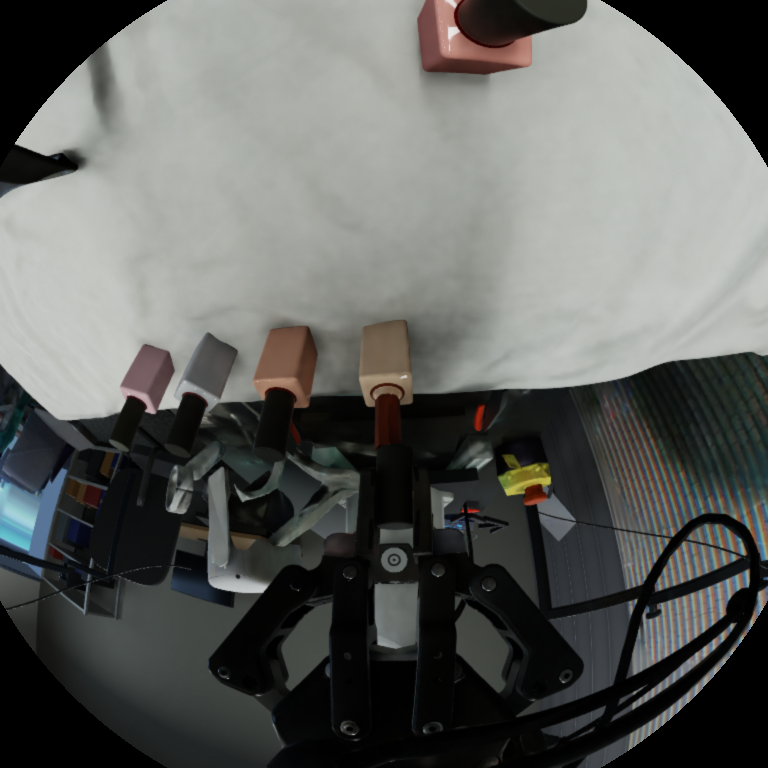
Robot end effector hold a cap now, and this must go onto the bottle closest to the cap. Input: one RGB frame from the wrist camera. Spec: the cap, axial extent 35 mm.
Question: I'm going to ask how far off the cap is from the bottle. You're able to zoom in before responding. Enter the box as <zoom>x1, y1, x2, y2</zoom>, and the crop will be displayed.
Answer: <zoom>330, 420, 480, 570</zoom>
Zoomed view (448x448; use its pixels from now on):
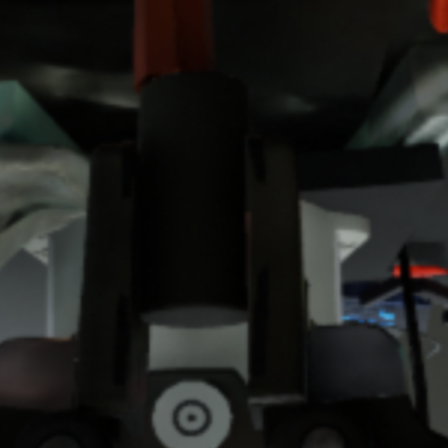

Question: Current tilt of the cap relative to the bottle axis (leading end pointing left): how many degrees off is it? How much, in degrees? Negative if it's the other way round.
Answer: -1

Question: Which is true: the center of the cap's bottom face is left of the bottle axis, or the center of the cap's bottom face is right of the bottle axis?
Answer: Right

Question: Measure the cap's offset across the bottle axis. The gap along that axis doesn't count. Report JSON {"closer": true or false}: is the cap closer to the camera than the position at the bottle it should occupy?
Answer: {"closer": true}

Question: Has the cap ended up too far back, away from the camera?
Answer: No
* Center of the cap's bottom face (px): (194, 93)
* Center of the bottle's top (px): (174, 88)
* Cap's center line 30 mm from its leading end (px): (197, 286)
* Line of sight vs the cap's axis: 65 degrees
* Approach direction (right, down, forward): [-0.01, -0.79, 0.62]
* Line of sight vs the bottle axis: 64 degrees
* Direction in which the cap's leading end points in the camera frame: [0.01, -0.79, 0.61]
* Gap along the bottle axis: 2.5 mm
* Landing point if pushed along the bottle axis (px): (194, 79)
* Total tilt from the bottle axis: 1 degree
